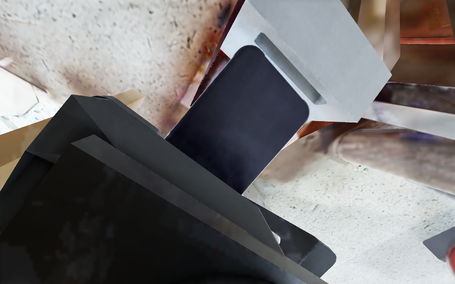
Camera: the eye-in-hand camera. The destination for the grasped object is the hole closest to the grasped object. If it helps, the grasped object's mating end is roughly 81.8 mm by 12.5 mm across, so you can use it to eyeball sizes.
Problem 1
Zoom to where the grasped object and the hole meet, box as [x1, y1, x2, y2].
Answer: [170, 0, 440, 270]
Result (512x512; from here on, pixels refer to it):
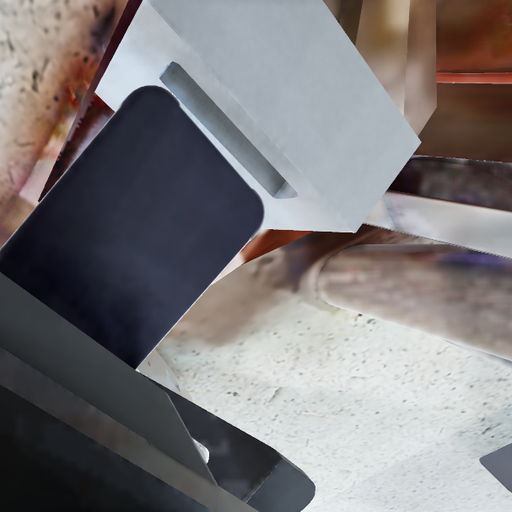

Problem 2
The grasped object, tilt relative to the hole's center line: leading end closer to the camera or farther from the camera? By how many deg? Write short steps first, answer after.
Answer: If it were straight, the grasped object would be seen about 62° from end-on
It's seen about 66° from end-on
Its rear end leans 66 - 62 = 4° farther from the camera, so its leading end points closer to the camera
So: 4° closer

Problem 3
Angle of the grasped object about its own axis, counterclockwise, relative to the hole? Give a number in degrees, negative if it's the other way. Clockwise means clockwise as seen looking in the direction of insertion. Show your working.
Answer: Across its leading end, its midline runs from [160, 86] to [260, 202]
Matched to the hole, that would run from [159, 87] to [260, 202]
So it's rolled about 1° clockwise
So: -1

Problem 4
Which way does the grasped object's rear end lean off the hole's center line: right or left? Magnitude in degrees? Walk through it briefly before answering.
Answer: Leading end at [213, 148]
50 mm back along its center line: [136, 237]
If it were straight, that would be at [144, 242]
The difference has a component of 8.9 px left
At about 2.33 px/mm, that's 8.9 / 2.33 = 3.8 mm
Its rear end leans asin(3.8 / 50) = 4° that way, so its leading end points right
So: 4° left

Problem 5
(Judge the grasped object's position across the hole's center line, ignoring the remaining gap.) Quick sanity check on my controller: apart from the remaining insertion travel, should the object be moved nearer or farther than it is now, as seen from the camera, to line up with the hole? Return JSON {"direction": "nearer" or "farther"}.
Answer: {"direction": "farther"}

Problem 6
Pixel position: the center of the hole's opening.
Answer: [231, 138]

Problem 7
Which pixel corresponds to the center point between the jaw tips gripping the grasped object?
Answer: [53, 335]

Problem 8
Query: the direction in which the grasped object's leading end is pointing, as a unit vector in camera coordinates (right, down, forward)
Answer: [0.65, -0.76, -0.04]

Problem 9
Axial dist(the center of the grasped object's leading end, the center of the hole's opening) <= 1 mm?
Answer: No

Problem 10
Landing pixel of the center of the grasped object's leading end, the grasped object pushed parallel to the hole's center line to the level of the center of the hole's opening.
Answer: [234, 121]

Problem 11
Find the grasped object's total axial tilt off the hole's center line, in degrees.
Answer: 6
